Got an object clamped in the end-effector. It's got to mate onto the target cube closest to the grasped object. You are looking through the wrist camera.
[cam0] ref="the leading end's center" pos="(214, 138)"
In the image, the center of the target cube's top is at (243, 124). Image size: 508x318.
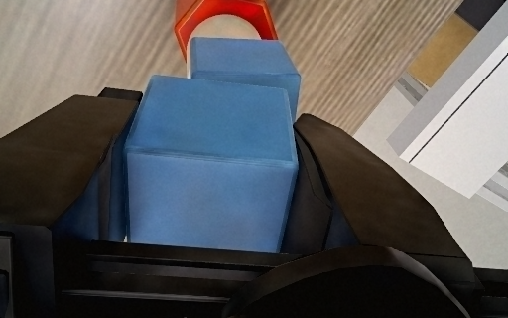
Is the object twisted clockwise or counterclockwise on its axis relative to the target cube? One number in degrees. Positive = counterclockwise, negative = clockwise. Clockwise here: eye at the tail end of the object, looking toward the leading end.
-3
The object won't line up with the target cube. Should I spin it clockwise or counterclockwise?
Spin it 3° counterclockwise.
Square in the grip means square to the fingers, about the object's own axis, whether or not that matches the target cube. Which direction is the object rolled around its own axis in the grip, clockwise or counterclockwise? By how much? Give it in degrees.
counterclockwise, 1°
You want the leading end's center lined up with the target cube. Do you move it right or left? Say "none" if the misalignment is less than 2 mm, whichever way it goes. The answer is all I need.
right
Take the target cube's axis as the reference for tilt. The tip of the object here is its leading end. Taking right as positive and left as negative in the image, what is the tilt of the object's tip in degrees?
7°
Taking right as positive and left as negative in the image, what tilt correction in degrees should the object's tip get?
-7°
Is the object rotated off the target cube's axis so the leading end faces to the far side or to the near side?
near side
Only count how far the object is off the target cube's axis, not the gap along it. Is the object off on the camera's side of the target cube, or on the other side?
the camera's side
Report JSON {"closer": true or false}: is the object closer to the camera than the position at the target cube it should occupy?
{"closer": true}
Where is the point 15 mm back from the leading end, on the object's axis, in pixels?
(210, 177)
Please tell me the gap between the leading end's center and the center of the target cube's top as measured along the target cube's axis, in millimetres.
15 mm
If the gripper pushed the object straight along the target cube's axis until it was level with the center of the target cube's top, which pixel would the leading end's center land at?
(211, 110)
